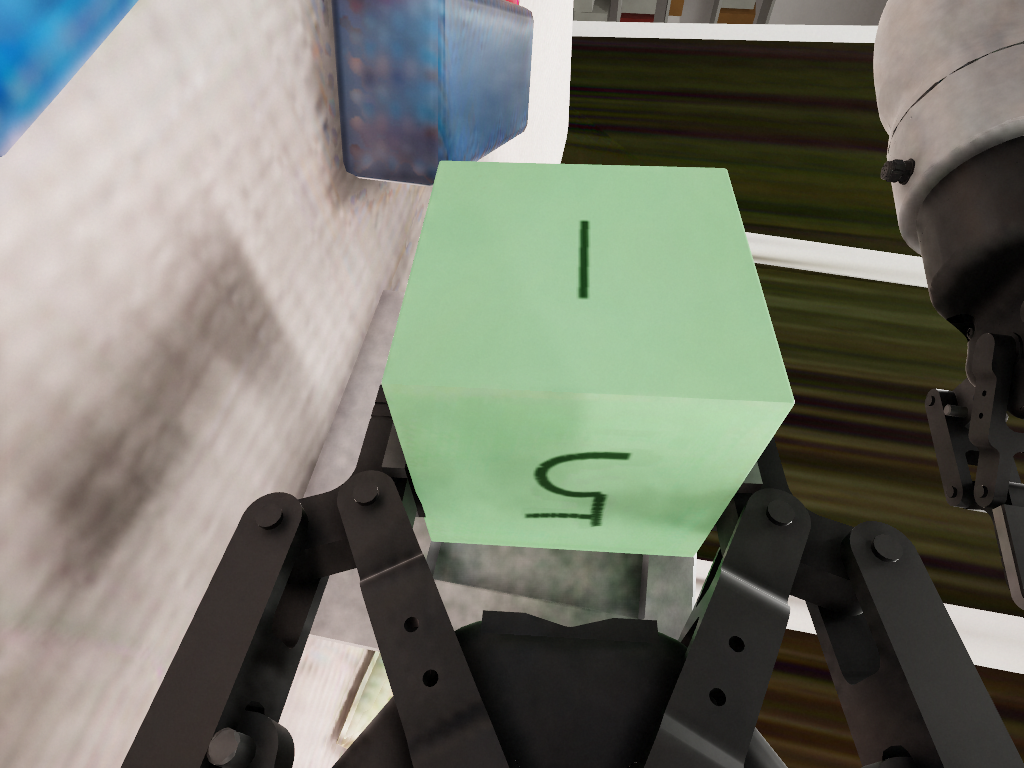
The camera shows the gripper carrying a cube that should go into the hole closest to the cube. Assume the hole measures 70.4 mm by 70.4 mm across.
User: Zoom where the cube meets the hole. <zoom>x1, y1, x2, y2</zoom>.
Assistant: <zoom>210, 40, 830, 660</zoom>
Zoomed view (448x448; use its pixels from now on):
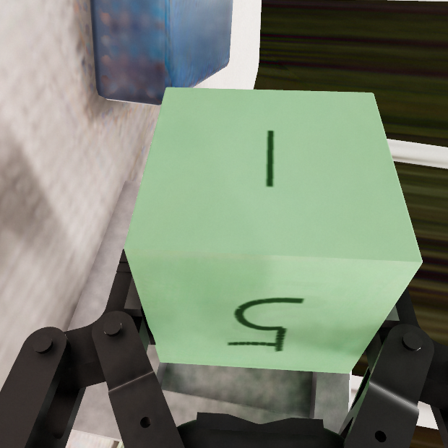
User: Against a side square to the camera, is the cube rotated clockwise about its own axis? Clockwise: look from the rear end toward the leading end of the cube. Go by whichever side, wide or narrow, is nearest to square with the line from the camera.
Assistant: no
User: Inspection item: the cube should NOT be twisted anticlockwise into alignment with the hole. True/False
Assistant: True
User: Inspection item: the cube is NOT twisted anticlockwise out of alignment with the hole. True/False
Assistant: False
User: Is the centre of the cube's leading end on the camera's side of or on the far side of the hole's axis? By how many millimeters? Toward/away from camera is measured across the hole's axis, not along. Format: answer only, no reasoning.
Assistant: far side, 5.9 mm
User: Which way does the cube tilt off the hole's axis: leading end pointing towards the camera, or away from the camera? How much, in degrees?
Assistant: towards, 7.6°
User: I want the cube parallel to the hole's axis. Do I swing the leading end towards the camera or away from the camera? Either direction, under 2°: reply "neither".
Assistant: away
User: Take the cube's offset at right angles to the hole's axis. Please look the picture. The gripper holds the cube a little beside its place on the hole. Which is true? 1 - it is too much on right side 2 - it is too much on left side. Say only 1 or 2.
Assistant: 1
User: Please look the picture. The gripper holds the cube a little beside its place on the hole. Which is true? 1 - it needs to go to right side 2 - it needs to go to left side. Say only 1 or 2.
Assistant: 2
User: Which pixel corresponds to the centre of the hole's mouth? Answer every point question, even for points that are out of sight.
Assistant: (244, 325)
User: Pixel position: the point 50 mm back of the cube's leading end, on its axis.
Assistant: (264, 204)
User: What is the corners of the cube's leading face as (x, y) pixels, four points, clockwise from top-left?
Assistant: (182, 221), (330, 228), (349, 374), (159, 363)
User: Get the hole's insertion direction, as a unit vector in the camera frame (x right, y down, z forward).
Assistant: [0.05, 0.50, 0.86]
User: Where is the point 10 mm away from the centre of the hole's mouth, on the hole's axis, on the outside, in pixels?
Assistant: (244, 318)
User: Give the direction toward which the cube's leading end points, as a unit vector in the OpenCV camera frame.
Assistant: [0.01, 0.61, 0.79]
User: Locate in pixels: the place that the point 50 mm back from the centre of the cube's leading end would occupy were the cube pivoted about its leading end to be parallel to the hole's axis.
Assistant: (258, 220)
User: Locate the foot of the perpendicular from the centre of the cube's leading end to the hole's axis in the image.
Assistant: (244, 300)
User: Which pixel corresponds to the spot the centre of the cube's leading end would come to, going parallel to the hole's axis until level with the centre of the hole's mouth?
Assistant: (253, 314)
